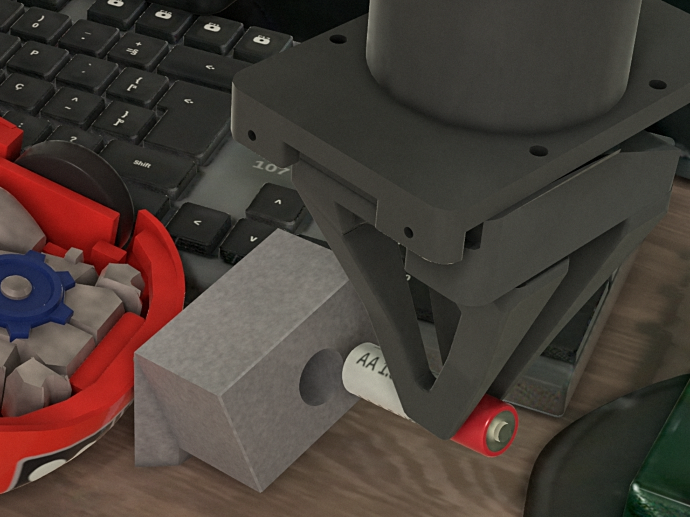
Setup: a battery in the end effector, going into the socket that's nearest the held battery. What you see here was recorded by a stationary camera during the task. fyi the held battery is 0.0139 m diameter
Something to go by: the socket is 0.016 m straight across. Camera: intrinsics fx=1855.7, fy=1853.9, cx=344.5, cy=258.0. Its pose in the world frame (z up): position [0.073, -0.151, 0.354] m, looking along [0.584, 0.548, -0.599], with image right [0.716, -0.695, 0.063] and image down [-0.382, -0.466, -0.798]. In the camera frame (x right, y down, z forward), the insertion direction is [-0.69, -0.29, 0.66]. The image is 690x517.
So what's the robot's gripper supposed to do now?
Shift the battery 7 mm toward the bottom of the picture and 2 mm toward the viewer. Then slide it straight in.
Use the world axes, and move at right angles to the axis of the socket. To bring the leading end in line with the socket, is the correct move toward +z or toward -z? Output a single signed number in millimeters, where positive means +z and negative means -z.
-3
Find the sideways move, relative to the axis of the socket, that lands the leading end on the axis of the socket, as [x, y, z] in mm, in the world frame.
[-6.1, -0.7, -3.3]
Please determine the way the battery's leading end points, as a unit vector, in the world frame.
[-0.01, 0.98, -0.21]
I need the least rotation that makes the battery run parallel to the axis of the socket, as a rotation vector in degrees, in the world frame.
[0, 0, 0]
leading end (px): (359, 367)
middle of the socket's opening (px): (321, 377)
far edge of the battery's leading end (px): (375, 374)
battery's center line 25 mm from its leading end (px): (429, 399)
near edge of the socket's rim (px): (303, 368)
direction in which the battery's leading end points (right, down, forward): [-0.70, -0.28, 0.66]
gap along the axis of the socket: 8 mm
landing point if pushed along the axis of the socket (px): (337, 356)
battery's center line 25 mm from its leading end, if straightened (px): (429, 399)
